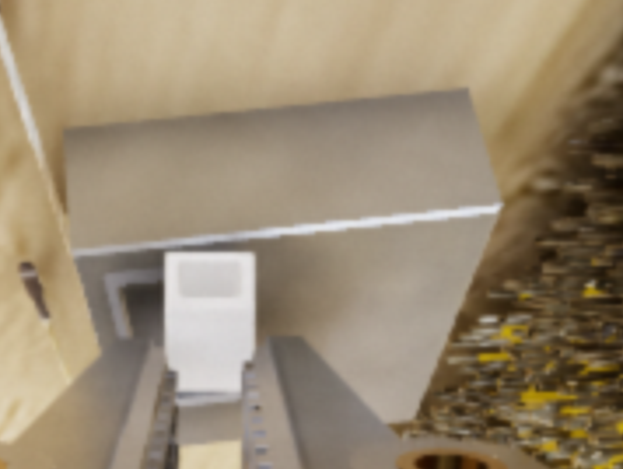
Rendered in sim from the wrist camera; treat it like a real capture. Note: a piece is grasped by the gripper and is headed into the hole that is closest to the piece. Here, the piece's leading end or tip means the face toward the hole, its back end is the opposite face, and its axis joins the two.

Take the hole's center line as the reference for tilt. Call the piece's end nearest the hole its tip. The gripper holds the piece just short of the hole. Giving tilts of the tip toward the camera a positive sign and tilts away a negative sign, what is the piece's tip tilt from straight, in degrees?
+8.3°

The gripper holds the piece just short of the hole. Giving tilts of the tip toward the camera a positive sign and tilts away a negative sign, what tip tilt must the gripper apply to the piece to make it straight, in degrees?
-8.3°

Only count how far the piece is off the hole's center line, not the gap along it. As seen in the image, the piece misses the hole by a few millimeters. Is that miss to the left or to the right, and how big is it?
To the right, 4.4 mm

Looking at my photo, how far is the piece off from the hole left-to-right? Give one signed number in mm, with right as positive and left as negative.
+4.4 mm

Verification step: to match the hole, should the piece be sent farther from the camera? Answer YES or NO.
YES

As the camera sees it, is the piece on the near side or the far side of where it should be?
the near side

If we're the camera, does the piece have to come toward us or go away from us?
away from us

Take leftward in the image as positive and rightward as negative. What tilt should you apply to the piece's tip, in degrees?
6.4°

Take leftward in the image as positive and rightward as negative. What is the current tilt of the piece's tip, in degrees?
-6.4°

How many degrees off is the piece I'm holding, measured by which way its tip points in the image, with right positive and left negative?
6.4°
